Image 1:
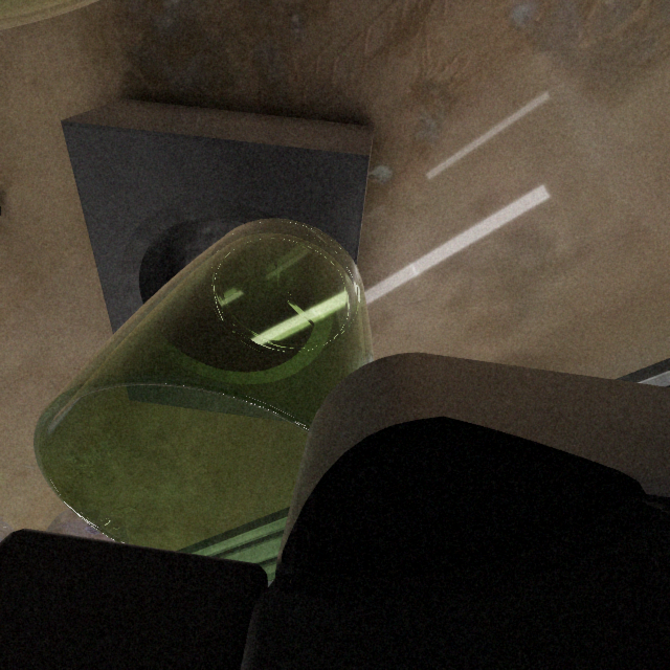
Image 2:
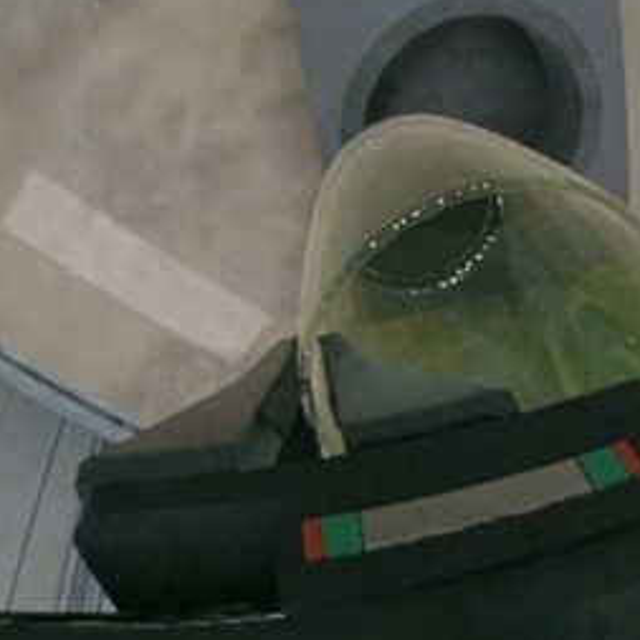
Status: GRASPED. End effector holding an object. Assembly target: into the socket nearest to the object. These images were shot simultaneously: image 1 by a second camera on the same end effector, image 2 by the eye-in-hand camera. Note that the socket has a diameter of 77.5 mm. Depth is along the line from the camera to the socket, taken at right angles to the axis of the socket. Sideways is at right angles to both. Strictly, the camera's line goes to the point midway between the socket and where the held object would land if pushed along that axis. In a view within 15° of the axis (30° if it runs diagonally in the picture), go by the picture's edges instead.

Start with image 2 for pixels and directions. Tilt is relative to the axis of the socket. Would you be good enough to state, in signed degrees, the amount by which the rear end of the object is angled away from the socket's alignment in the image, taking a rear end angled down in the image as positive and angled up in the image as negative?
-3.4°
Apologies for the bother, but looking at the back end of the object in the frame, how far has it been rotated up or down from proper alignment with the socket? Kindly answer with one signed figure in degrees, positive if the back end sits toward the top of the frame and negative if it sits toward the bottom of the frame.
+3.4°
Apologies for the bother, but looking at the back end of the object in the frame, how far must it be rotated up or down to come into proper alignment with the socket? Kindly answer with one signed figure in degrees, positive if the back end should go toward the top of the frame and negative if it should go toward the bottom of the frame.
-3.4°
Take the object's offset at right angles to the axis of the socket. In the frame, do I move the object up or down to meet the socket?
up
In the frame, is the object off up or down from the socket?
down
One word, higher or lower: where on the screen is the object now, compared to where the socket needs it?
lower
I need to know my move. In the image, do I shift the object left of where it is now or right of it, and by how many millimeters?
Right of it, 24 mm
